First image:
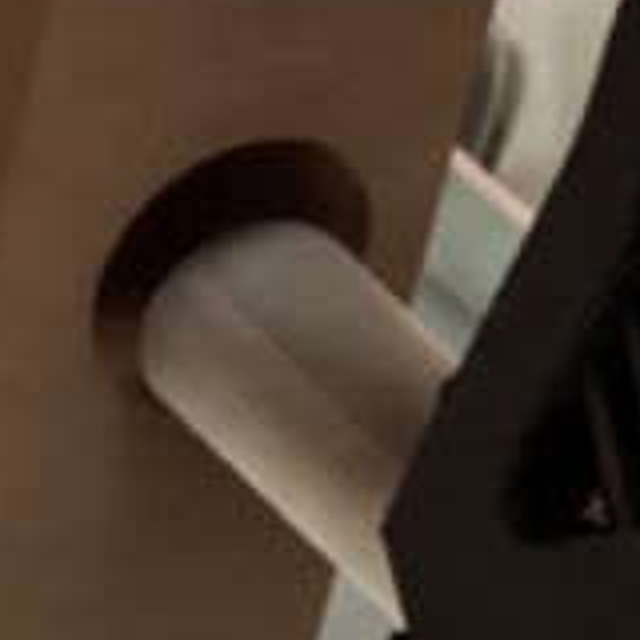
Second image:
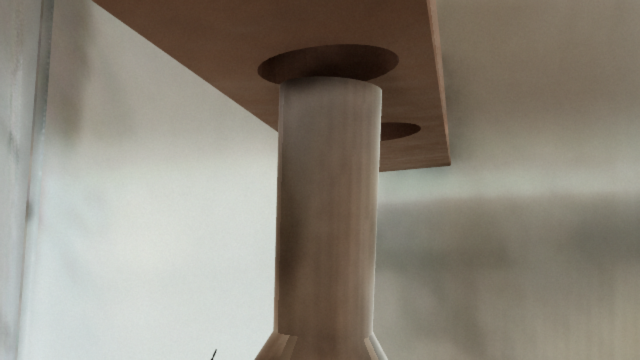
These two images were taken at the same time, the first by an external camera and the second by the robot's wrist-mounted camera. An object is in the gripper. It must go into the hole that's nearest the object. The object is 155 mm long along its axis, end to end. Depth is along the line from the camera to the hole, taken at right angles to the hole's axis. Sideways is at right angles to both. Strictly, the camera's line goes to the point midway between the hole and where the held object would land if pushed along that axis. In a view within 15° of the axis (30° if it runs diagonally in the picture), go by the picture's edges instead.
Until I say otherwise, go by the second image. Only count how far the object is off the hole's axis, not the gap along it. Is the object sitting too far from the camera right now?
Yes
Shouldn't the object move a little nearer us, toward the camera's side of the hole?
Yes
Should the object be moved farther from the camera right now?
No
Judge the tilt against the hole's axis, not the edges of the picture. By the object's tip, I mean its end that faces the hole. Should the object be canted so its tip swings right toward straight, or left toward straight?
Left
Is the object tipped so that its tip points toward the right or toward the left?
Its tip points toward the right.
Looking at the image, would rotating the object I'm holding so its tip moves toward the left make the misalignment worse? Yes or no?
No
